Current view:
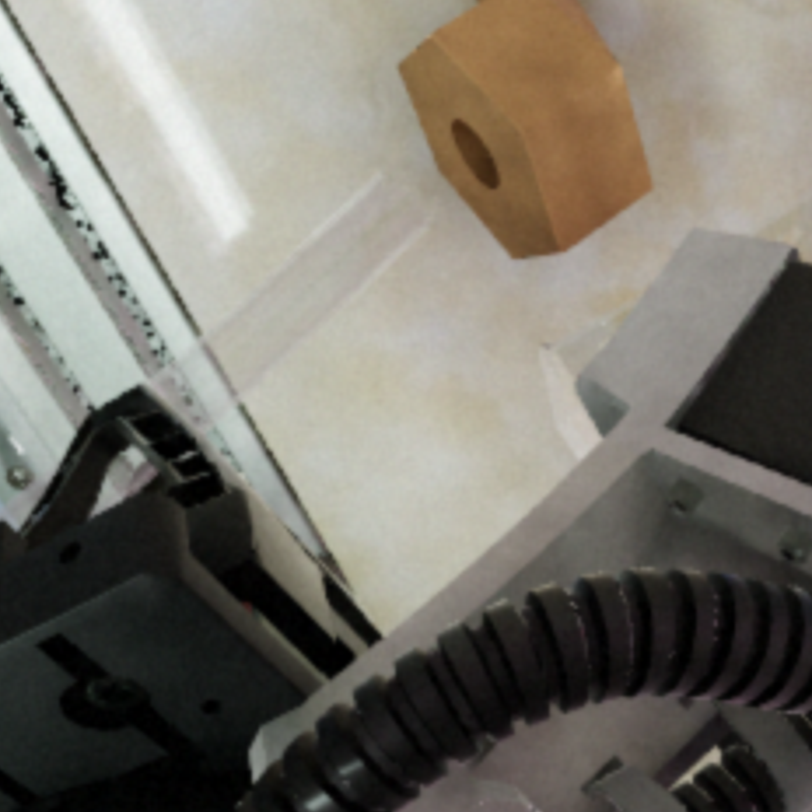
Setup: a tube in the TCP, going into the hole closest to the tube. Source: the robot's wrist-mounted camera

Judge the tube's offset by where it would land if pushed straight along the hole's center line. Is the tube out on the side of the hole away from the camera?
Yes
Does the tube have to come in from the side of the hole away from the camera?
Yes
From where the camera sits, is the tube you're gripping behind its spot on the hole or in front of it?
Behind
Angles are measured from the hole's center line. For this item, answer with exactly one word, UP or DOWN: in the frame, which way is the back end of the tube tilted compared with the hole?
DOWN
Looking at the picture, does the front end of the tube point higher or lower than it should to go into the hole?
higher
